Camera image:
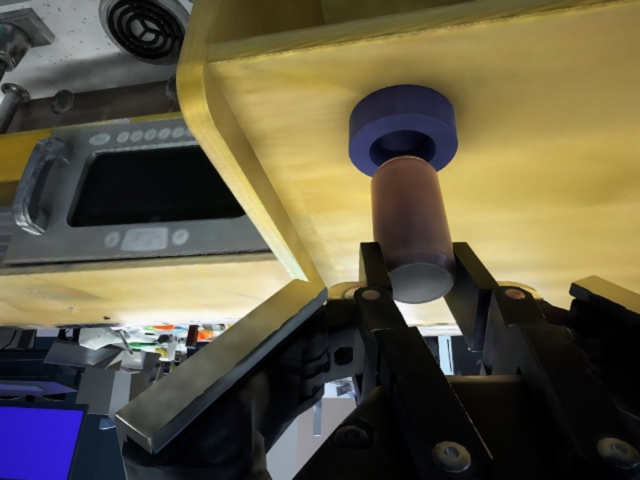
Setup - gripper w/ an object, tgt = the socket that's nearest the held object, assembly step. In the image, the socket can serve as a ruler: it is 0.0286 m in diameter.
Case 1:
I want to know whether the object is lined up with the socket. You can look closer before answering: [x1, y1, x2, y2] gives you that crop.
[260, 100, 530, 370]
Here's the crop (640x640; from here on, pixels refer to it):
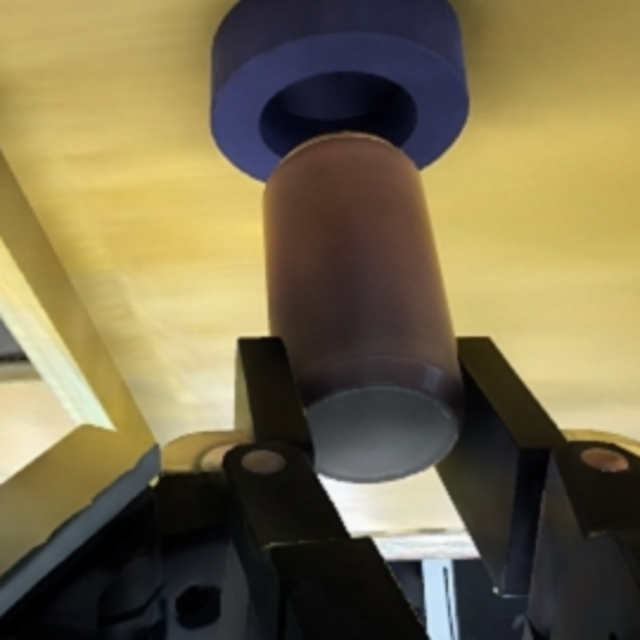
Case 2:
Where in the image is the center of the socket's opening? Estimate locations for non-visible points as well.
(337, 123)
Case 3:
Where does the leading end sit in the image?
(340, 186)
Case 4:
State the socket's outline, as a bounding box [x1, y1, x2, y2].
[258, 71, 417, 169]
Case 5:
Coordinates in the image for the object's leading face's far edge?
(343, 238)
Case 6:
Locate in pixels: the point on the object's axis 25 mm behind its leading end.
(353, 288)
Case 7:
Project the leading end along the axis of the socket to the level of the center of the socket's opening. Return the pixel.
(336, 112)
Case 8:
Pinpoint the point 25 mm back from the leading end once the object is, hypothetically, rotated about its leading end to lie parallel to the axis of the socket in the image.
(346, 313)
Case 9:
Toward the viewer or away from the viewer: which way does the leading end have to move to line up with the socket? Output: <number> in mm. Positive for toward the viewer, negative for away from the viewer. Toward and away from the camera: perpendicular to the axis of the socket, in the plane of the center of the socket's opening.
-3.0
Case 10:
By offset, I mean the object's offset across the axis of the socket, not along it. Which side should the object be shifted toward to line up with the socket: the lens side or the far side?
the far side
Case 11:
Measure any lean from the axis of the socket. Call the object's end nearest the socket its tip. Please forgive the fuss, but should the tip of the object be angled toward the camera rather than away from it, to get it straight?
Yes
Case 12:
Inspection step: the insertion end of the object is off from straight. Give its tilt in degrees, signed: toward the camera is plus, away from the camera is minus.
-15°
